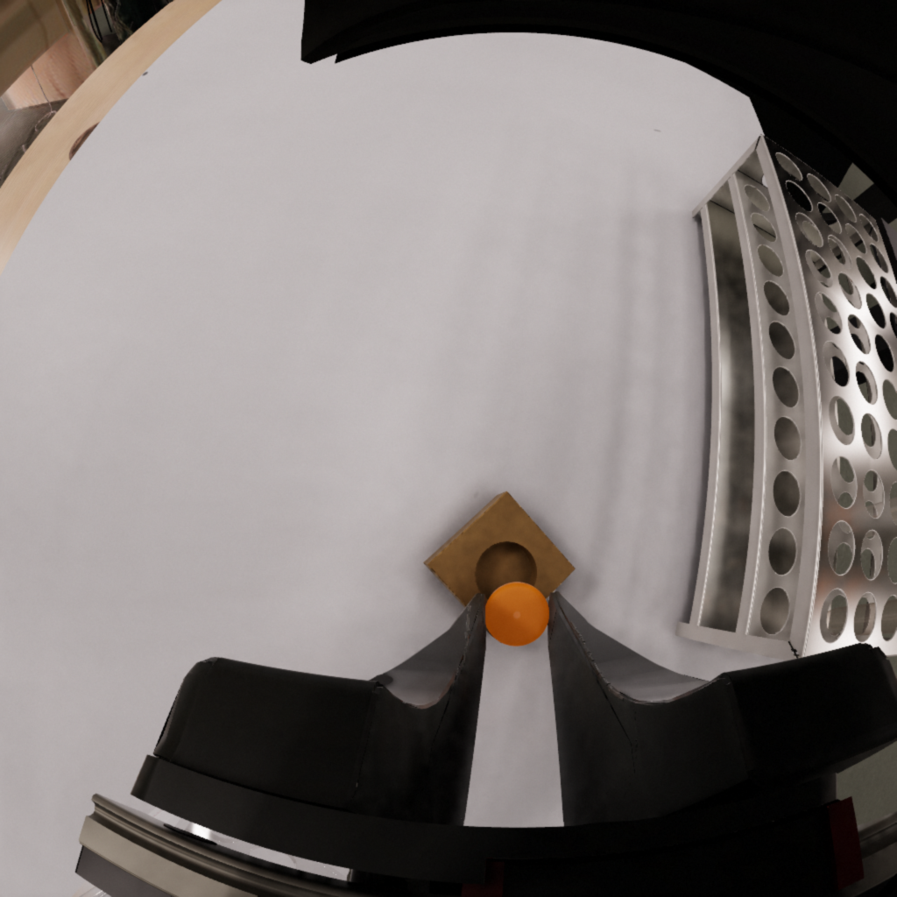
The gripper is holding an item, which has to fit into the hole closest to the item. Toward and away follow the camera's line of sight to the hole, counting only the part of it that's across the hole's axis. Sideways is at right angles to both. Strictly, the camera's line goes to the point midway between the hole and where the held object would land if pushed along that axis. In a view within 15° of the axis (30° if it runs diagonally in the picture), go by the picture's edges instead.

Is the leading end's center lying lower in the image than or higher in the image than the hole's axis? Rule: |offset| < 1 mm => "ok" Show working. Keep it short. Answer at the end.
Leading end at (516,612), hole at (506,573)
Gap along the axis ≈ 8.7 mm
Pushed straight in, it lands at (509,609)
Its miss has a component of 32.7 px toward the bottom of the picture
Scale that way ≈ 2.79 px/mm
Offset = 32.7 / 2.79 = 11.7 mm
Answer: lower

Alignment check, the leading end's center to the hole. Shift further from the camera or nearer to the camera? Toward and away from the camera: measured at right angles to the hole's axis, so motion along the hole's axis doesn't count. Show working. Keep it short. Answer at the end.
Leading end at (516,612), hole at (506,573)
Gap along the axis ≈ 8.7 mm
Pushed straight in, it lands at (509,609)
Its miss has a component of 14.7 px further from the camera
Scale that way ≈ 2.67 px/mm
Offset = 14.7 / 2.67 = 5.5 mm
Answer: nearer

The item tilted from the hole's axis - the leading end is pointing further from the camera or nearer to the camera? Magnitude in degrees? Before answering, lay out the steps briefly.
Leading end at (516,612)
10 mm back along its center line: (516,614)
If it were straight, that would be at (525,616)
The difference has a component of 8.4 px nearer to the camera
At about 2.94 px/mm, that's 8.4 / 2.94 = 2.9 mm
Its back end leans asin(2.9 / 10) = 17° that way, so its leading end points further from the camera
Answer: 17° further

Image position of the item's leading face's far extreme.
(545,622)

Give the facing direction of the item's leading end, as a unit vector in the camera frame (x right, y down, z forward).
[0.13, 0.27, 0.95]
